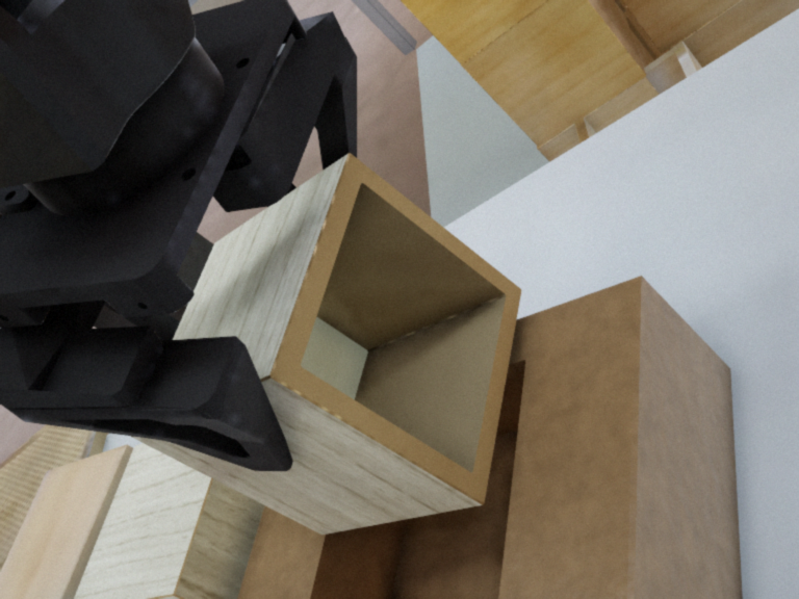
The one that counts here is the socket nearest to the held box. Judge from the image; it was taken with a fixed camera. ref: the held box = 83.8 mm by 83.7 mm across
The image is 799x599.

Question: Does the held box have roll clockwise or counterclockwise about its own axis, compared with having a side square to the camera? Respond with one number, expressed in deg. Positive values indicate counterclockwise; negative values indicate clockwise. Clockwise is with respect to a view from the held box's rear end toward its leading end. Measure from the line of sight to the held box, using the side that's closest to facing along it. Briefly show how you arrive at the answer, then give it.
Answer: Across its leading end, its midline runs from (395, 522) to (442, 321)
Square to the camera, that would run from (359, 512) to (481, 319)
So it's rolled about 32° counterclockwise
Answer: +32
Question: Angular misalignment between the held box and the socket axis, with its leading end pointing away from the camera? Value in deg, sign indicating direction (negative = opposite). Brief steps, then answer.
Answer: If it were straight, the held box would be seen about 53° from end-on
It's seen about 57° from end-on
Its rear end leans 57 - 53 = 4° farther from the camera, so its leading end points closer to the camera
Answer: -4
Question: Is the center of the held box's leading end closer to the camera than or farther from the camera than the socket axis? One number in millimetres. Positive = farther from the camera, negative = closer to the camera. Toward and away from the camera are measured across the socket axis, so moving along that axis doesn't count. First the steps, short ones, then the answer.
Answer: Leading end at (421, 414), socket at (414, 493)
Gap along the axis ≈ 3.7 mm
Pushed straight in, it lands at (427, 419)
Its miss has a component of 29.3 px farther from the camera
Scale that way ≈ 1.73 px/mm
Offset = 29.3 / 1.73 = 16.9 mm
Answer: +16.9
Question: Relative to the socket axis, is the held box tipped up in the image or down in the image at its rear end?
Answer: down
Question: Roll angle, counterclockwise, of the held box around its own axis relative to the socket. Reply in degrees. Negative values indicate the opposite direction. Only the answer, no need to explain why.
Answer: -3
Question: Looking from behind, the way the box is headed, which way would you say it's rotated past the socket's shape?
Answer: Clockwise.
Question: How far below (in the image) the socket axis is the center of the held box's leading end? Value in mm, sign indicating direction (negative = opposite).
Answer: -24.6
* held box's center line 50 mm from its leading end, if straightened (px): (323, 345)
